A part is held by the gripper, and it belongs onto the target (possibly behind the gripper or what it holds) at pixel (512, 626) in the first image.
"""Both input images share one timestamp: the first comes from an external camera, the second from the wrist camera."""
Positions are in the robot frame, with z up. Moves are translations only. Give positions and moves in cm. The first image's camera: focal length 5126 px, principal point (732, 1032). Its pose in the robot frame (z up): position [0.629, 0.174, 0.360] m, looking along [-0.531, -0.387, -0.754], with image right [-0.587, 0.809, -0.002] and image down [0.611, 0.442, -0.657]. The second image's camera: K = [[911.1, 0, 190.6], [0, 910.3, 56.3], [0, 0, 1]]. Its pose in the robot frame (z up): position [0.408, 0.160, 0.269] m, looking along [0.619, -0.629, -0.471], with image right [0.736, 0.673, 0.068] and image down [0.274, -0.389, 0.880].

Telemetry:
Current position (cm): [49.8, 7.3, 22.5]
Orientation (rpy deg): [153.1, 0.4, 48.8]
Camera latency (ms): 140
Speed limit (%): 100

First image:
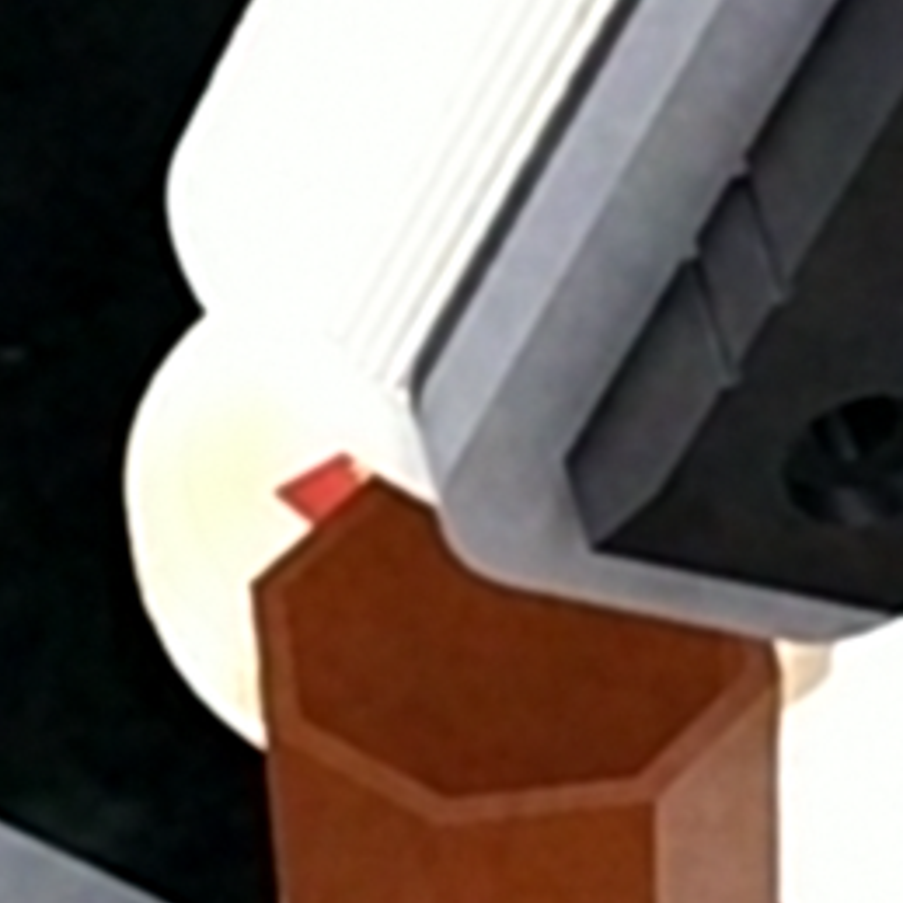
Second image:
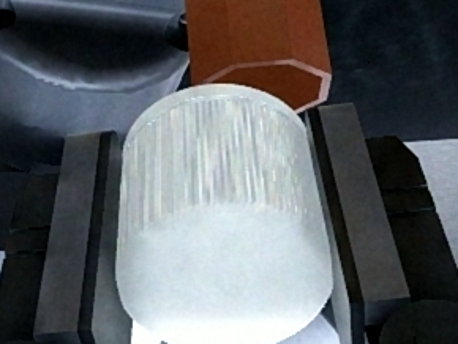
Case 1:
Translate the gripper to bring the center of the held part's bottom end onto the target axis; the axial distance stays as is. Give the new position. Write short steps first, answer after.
Now at [49.8, 7.3, 22.5]
Move by [0.6, 0.5, 0.0]
x: 49.8 + 0.6 = 50.4
y: 7.3 + 0.5 = 7.8
z: 22.5 + 0.0 = 22.5
=> [50.4, 7.8, 22.5]
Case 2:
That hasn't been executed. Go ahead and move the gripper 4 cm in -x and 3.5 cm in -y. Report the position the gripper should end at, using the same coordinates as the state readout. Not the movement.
[45.8, 3.8, 22.5]
